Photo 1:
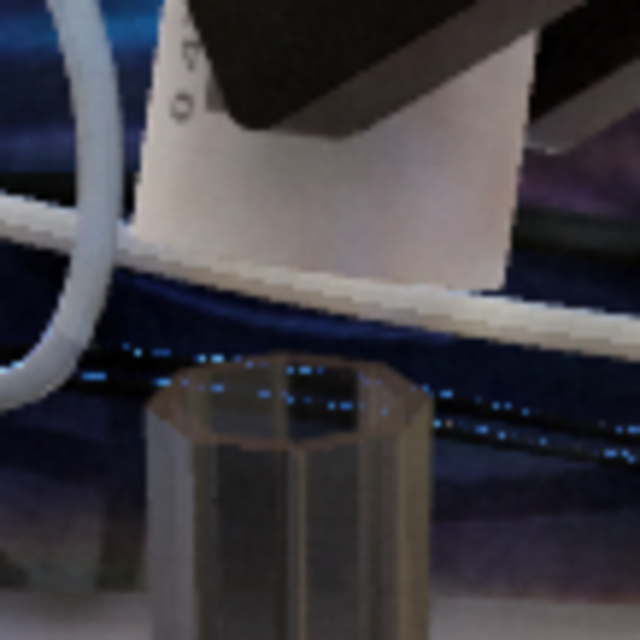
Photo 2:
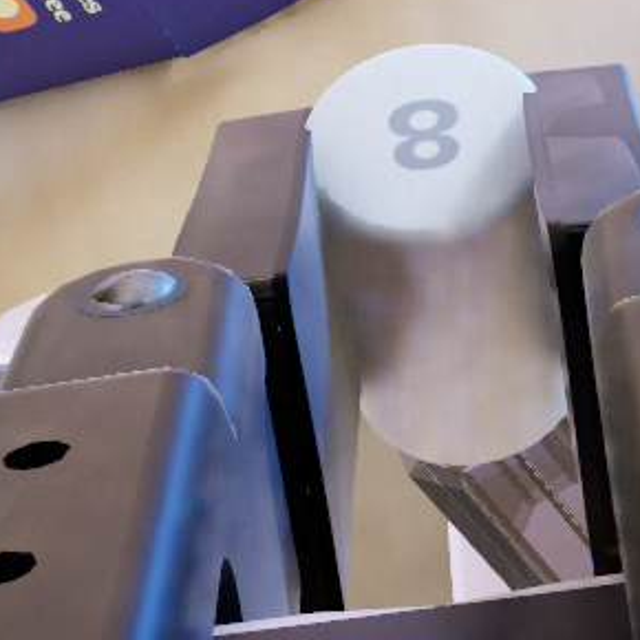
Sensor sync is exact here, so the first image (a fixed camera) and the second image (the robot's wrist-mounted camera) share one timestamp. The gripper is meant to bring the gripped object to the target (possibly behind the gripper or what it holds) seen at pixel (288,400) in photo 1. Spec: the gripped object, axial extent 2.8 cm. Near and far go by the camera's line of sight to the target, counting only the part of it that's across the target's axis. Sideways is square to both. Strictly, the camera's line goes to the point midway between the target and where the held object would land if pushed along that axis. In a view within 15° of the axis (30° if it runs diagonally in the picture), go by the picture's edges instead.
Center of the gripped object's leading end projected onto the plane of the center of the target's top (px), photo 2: (497, 400)
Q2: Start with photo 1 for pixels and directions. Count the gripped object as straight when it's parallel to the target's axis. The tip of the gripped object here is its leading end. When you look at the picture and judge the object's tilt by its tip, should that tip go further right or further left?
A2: The tip should go further right.
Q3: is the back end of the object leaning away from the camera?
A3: yes
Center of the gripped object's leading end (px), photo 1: (316, 262)
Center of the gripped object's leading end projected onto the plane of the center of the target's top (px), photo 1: (316, 383)
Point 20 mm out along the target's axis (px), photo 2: (359, 281)
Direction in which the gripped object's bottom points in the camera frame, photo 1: [-0.14, 0.98, 0.15]
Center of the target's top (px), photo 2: (467, 410)
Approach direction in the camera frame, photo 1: [0.00, 0.91, 0.41]
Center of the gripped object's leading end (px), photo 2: (467, 363)
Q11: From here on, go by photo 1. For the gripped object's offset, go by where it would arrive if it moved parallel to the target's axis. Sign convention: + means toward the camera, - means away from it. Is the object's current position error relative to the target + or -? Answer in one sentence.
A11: The error is -.
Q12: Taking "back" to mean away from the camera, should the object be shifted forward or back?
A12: forward
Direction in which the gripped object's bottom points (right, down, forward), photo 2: [0.13, 0.70, 0.71]
